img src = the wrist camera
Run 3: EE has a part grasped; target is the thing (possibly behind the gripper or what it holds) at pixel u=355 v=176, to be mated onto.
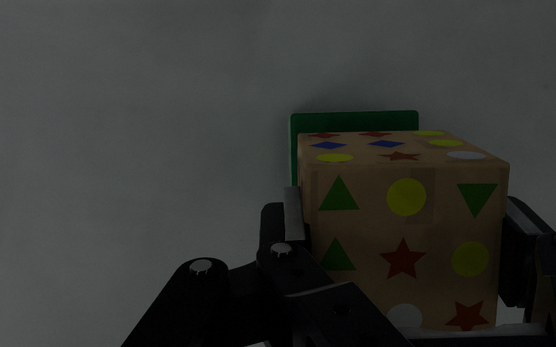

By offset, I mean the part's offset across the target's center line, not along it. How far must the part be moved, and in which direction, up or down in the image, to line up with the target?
8.5 mm up
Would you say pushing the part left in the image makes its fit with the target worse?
No
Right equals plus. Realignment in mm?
-3.7 mm
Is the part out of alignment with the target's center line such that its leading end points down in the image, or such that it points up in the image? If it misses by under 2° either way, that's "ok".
up
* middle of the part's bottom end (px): (368, 201)
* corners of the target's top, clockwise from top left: (290, 113), (420, 110), (418, 236), (293, 240)
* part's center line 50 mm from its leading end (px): (400, 254)
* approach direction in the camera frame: [0.00, -0.12, 0.99]
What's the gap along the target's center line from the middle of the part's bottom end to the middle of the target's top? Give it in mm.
Hard to tell when looking along the axis: roughly 0 to 14 mm. A look from the side would help.
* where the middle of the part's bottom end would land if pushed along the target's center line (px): (364, 197)
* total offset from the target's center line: 9.3 mm
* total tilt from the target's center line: 7°
